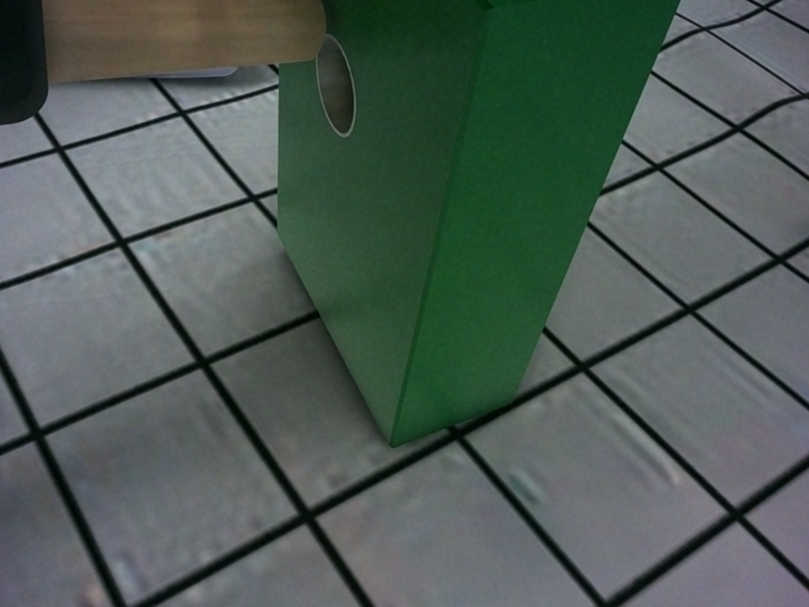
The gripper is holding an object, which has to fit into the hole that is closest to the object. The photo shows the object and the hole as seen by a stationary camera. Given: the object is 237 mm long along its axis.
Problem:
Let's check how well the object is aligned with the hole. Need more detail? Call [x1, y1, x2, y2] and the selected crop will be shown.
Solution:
[0, 0, 400, 400]
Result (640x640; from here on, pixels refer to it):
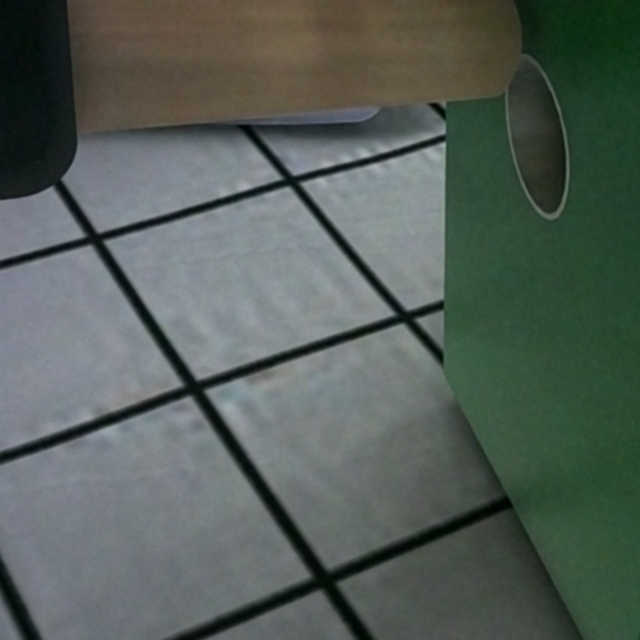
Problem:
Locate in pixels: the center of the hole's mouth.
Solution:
(536, 138)
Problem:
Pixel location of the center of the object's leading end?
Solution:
(498, 37)
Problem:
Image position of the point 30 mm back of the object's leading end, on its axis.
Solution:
(229, 45)
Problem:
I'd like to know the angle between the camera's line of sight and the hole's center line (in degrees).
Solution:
69.4 degrees
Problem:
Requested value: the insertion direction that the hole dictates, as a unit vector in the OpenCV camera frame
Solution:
[0.89, -0.28, 0.37]
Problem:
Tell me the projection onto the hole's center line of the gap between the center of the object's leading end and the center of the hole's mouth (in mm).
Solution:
2.8 mm
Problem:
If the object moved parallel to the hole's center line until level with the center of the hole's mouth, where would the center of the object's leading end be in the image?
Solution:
(522, 33)
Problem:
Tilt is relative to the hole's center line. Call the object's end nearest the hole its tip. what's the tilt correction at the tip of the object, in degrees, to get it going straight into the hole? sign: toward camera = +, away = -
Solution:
+11.7°
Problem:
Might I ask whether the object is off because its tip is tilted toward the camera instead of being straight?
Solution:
No
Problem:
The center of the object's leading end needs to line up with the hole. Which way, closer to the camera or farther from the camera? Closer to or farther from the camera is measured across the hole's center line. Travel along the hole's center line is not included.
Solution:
Farther
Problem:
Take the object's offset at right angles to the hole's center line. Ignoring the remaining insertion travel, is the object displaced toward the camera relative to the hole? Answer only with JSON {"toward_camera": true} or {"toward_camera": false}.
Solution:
{"toward_camera": true}
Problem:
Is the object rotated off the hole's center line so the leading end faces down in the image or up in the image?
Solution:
Down
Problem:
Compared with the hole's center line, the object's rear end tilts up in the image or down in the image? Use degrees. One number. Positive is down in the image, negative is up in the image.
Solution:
-5.9
